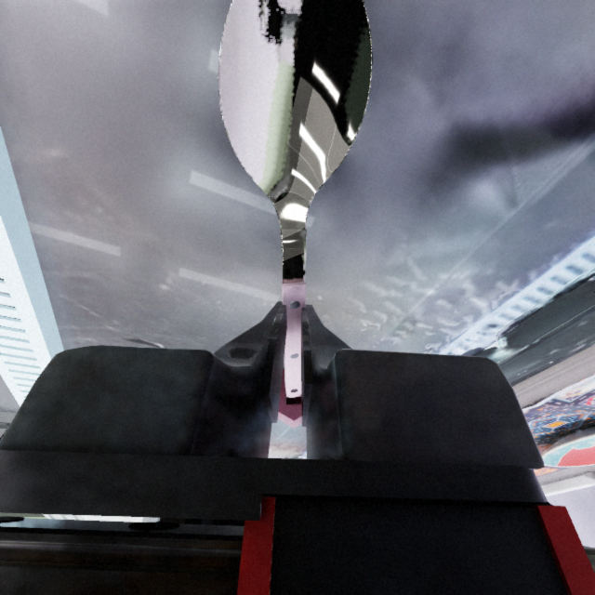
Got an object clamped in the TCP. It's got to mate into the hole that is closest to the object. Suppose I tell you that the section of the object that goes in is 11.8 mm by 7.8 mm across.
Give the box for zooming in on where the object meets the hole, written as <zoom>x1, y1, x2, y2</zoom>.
<zoom>250, 320, 350, 420</zoom>
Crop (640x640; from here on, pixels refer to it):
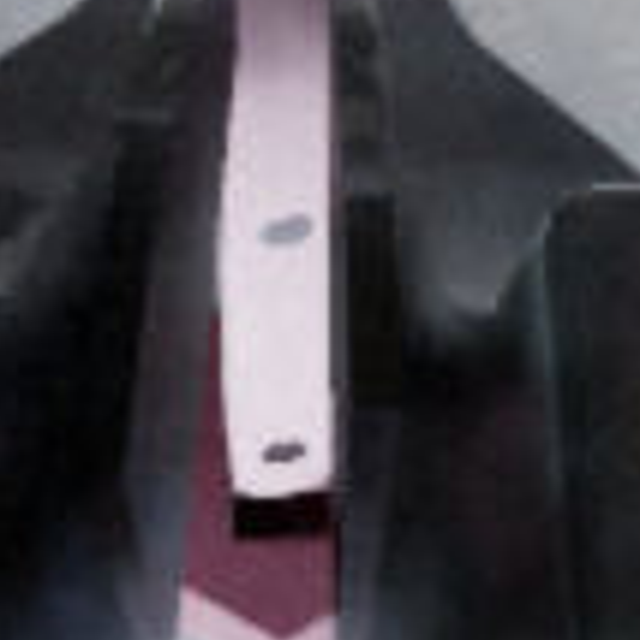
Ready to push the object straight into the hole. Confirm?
No. Swing the object's tail end 12° down in the image, pivoting on its leading end. Roll it 7° clockwise, as seen from its tail end. Move the object 4 mm down in the image. Then slide it straight in.
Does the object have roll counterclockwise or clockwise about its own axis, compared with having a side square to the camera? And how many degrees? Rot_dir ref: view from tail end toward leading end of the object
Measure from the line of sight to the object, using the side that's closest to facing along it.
counterclockwise, 9°
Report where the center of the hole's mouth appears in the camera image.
[279, 500]
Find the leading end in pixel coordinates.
[278, 467]
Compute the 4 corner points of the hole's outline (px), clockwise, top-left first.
[226, 465], [330, 462], [334, 536], [227, 540]
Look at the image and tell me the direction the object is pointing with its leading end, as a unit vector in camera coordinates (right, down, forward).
[-0.01, 0.71, 0.70]
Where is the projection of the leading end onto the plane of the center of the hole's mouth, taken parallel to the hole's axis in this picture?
[278, 469]
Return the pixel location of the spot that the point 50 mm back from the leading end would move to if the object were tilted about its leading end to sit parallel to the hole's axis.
[274, 334]
